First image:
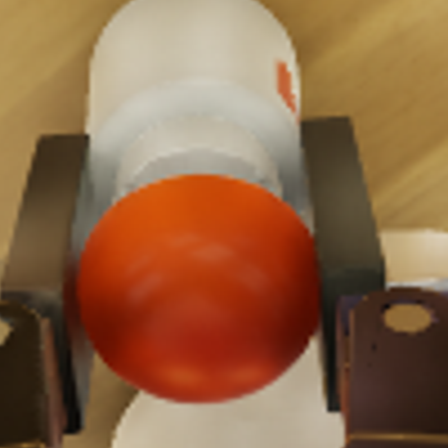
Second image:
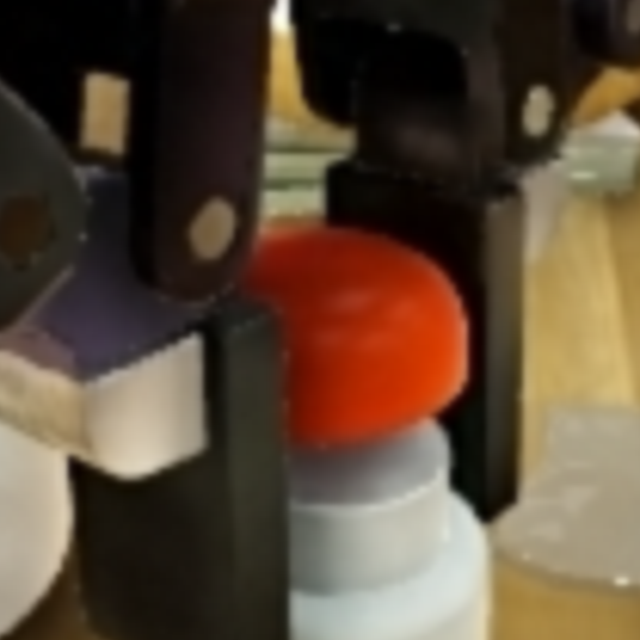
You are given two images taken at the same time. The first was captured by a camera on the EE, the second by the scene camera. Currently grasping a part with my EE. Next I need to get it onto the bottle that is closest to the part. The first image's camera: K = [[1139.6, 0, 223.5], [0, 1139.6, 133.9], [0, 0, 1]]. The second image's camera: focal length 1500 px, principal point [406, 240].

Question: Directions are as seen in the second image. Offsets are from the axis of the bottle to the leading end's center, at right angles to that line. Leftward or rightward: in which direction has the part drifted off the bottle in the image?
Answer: Leftward
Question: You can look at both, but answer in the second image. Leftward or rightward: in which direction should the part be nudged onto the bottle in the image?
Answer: Rightward
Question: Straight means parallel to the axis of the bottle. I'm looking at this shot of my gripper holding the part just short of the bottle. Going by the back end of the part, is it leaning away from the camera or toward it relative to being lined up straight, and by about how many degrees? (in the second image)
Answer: Away from the camera, 2.7°
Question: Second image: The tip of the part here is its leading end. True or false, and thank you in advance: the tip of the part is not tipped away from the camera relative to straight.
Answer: True
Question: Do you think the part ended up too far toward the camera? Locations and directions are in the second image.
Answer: No
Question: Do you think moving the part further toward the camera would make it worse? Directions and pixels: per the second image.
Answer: No
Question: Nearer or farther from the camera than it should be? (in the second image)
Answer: farther
